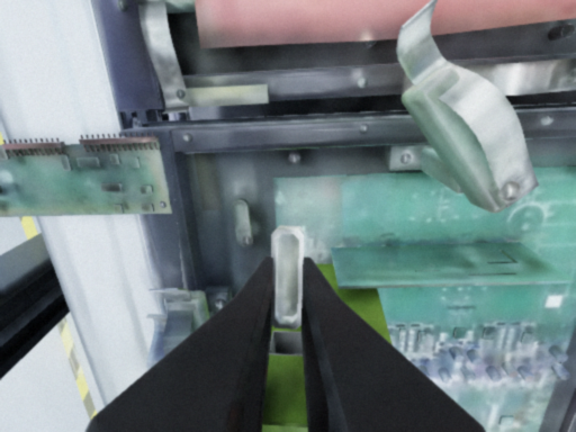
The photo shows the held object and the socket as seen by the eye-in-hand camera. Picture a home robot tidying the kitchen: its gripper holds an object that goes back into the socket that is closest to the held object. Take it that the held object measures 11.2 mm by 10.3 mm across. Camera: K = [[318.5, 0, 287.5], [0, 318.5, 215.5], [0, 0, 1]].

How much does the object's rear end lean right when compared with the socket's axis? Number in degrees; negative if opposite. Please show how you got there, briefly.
Leading end at (286,322)
30 mm back along its center line: (288,242)
If it were straight, that would be at (282,250)
The difference has a component of 6.6 px right
At about 2.87 px/mm, that's 6.6 / 2.87 = 2.3 mm
Its rear end leans asin(2.3 / 30) = 4° that way, so its leading end points left
Answer: 4

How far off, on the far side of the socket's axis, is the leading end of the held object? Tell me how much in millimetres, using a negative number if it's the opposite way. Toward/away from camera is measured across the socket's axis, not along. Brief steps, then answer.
Leading end at (286,322), socket at (287,342)
Gap along the axis ≈ 12.1 mm
Pushed straight in, it lands at (288,347)
Its miss has a component of 5.1 px closer to the camera
Scale that way ≈ 1.91 px/mm
Offset = 5.1 / 1.91 = 2.7 mm
Answer: -2.7

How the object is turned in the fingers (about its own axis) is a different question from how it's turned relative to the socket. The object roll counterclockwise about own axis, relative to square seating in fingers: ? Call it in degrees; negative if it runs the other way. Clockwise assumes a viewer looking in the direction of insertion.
-5

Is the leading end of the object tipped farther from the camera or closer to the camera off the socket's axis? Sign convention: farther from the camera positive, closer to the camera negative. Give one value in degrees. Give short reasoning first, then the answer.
If it were straight, the object would be seen about 50° from end-on
It's seen about 65° from end-on
Its rear end leans 65 - 50 = 15° farther from the camera, so its leading end points closer to the camera
Answer: -15
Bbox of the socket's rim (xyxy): [269, 331, 304, 354]
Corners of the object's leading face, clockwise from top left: (274,315), (301,317), (300,329), (270,327)
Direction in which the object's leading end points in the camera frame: [-0.02, 0.99, 0.11]
